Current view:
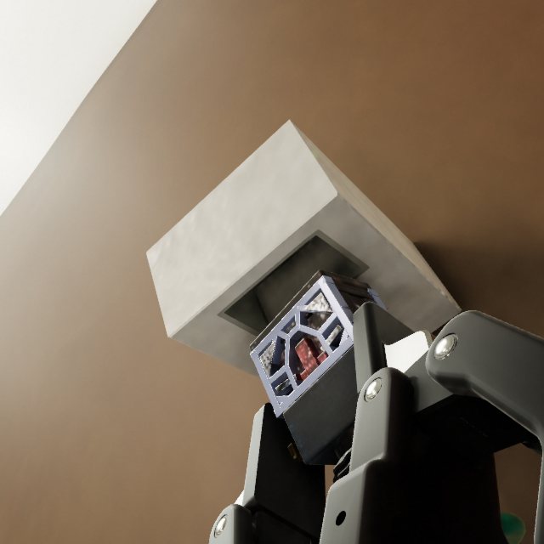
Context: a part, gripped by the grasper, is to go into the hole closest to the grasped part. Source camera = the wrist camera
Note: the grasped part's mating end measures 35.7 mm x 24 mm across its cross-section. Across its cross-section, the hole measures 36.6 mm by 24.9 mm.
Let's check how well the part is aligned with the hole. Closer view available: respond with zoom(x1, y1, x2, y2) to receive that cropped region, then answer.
zoom(150, 150, 420, 420)
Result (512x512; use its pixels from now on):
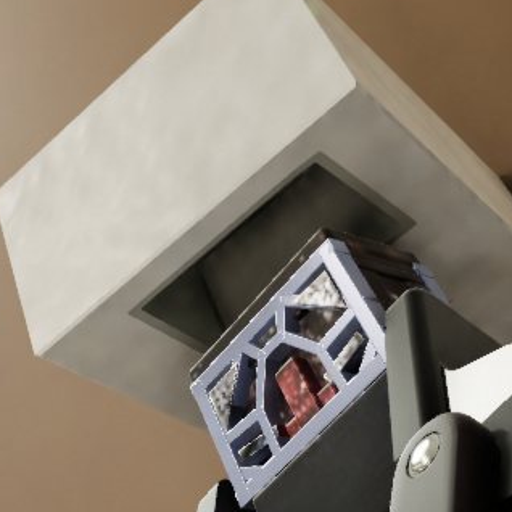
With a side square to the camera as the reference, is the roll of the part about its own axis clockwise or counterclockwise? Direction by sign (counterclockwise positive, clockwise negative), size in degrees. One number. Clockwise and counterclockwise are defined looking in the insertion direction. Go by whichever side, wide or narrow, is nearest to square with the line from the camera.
29.2
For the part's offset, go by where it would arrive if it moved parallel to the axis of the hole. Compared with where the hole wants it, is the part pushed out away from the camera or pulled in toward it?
Pushed out
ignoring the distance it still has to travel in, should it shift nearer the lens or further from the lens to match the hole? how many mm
nearer the lens, 8 mm
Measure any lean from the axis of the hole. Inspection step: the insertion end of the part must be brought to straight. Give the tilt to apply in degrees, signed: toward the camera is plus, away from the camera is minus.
-4.1°
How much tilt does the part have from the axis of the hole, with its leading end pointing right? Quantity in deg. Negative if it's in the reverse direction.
-3.0
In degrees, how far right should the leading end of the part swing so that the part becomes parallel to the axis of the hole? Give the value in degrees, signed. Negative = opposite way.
3.0
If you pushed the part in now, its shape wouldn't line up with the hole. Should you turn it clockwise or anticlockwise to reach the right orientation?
Turn it clockwise.
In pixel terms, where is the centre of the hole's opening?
(274, 267)
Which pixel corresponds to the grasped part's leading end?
(299, 311)
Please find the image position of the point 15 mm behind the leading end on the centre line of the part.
(340, 384)
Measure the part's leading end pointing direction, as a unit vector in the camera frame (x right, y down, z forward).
[-0.38, -0.69, 0.61]
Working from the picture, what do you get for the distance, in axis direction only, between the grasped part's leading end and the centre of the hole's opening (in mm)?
4
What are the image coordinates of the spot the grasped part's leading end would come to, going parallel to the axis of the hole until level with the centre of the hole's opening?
(290, 294)
